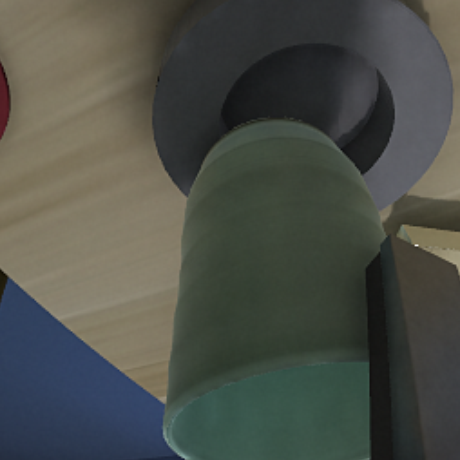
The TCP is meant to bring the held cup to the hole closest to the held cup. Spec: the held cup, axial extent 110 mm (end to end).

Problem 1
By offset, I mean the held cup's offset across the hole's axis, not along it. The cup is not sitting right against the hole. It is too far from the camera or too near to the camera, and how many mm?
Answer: Too far from the camera, by 18 mm.

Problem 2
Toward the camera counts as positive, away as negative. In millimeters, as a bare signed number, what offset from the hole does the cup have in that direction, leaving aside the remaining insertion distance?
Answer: -18

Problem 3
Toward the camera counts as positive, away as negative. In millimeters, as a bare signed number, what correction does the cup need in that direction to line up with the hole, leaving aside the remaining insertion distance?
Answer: 18

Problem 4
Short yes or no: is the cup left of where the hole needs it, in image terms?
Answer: Yes
